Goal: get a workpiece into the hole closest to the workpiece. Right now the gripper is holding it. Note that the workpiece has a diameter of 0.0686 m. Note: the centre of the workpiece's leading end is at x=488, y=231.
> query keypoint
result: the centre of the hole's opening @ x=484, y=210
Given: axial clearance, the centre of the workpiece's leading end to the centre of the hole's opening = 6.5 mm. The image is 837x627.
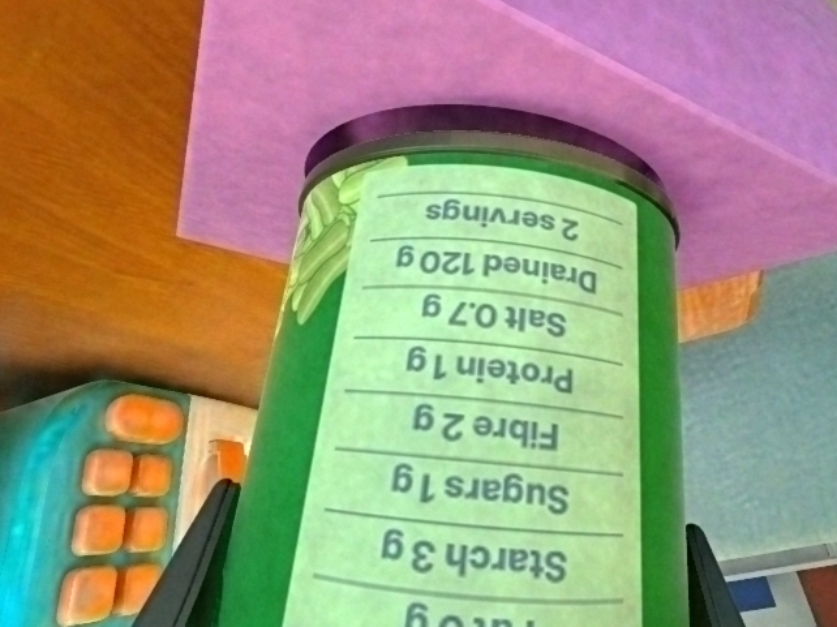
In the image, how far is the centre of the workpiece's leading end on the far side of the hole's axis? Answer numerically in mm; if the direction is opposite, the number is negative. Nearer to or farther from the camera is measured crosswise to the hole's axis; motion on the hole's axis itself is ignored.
-5.2

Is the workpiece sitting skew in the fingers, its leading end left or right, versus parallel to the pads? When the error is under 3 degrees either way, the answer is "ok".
ok

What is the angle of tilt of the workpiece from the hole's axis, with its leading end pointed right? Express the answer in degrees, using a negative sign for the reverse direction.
-1

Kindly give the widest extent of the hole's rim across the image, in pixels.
366

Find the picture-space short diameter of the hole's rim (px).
161

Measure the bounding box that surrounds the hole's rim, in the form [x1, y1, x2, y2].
[304, 105, 669, 270]

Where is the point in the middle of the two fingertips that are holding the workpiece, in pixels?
x=471, y=520

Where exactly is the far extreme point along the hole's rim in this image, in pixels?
x=478, y=267

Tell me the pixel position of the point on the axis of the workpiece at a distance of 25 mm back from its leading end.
x=476, y=363

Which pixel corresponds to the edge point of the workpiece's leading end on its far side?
x=481, y=284

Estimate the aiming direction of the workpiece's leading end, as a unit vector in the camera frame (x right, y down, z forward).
[0.09, -0.93, 0.35]

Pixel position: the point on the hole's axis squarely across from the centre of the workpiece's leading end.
x=480, y=240

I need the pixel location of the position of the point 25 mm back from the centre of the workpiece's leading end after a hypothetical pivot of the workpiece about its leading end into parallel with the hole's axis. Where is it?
x=473, y=363
